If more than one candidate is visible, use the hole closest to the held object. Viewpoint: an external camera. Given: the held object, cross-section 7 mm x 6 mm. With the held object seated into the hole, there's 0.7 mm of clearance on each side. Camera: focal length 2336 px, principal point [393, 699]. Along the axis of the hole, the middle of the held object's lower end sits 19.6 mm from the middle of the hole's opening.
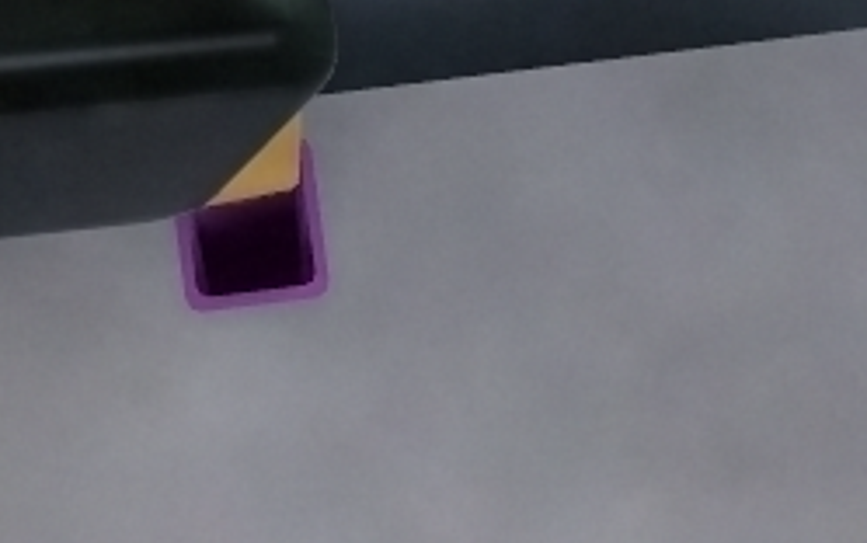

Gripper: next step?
Turn the held object 5 deg clockwise, as seen from its top. Then slide it straight in.
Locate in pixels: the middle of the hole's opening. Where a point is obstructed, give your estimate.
[248, 224]
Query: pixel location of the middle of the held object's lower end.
[233, 134]
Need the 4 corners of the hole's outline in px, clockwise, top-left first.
[180, 164], [299, 150], [317, 283], [197, 298]
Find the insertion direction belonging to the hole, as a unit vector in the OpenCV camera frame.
[-0.03, 0.04, 1.00]
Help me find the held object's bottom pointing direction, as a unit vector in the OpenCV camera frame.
[-0.04, 0.04, 1.00]
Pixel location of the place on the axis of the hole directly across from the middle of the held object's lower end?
[238, 135]
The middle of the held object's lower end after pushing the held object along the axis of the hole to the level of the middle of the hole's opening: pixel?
[244, 223]
